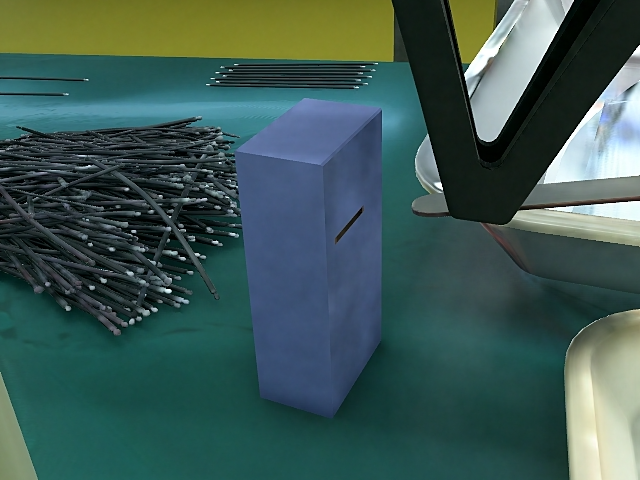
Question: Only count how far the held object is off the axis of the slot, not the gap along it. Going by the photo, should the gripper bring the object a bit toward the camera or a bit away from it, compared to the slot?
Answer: A bit away from the camera, 2.4 mm.
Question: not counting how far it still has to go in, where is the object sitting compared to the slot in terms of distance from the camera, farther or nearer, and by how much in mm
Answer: nearer, 2.4 mm
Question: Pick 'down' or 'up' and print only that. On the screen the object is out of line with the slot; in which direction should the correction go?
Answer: down
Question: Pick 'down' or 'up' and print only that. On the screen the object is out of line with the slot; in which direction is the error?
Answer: up
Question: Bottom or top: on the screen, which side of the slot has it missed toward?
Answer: top
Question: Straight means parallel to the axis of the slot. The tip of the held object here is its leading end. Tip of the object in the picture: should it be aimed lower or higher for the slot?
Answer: higher
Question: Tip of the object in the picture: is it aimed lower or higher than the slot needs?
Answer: lower
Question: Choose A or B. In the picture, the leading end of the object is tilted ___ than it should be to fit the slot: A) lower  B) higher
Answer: A
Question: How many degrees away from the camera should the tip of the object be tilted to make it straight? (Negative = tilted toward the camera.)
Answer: 11°
